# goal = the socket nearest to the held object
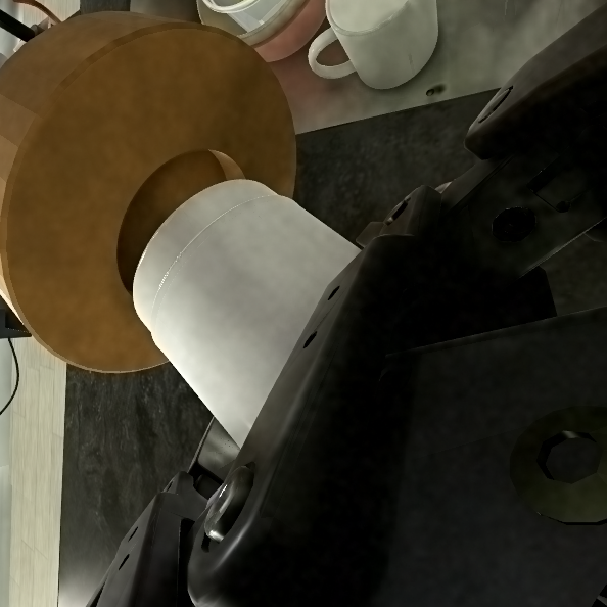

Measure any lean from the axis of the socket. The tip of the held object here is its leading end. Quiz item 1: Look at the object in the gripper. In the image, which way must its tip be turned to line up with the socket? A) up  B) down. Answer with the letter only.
B
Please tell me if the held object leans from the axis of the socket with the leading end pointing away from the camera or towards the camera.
towards
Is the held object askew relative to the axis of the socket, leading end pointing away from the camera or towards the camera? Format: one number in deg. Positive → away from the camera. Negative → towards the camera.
-3.4
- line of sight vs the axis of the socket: 48.2°
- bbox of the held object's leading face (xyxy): [131, 177, 273, 325]
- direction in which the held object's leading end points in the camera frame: [-0.65, -0.64, 0.40]
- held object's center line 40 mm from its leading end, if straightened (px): [291, 314]
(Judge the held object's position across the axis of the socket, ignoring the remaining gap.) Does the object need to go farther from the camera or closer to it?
Farther from the camera, by 5.7 mm.
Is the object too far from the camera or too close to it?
Too close to the camera, by 5.7 mm.
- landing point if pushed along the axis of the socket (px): [180, 240]
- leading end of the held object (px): [209, 260]
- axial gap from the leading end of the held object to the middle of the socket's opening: 18.0 mm
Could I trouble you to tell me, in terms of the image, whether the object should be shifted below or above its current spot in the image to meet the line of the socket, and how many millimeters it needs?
Above, 3.8 mm
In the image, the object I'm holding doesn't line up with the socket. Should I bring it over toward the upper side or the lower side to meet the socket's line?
upper
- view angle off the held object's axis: 56.3°
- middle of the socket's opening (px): [193, 238]
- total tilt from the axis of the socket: 9.2°
